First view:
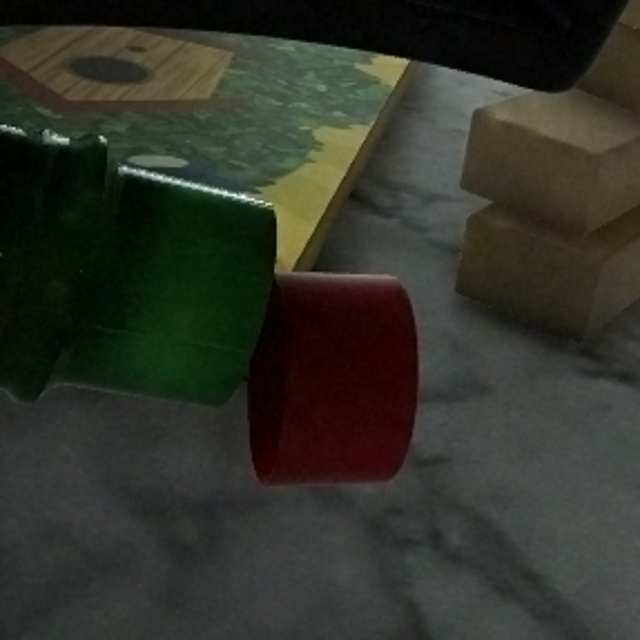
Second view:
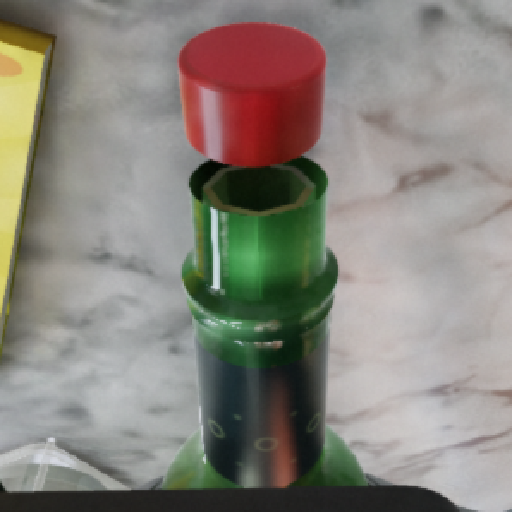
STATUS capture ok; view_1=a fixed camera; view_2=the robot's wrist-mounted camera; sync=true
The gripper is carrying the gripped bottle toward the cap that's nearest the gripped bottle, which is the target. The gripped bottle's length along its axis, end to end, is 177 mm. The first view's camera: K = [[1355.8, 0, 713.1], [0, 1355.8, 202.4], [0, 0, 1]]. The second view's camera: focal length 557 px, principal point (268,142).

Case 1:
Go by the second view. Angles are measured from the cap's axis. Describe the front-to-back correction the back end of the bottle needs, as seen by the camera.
Leaning away from the camera

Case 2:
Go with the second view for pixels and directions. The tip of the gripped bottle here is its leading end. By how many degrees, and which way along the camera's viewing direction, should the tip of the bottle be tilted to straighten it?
12° toward the camera

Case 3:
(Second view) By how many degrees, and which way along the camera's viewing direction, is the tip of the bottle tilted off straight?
12° away from the camera

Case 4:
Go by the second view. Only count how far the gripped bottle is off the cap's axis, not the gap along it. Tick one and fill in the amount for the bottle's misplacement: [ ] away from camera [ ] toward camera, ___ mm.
Toward camera, 9.6 mm

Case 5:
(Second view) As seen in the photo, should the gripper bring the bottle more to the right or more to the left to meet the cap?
It should bring it more to the left.
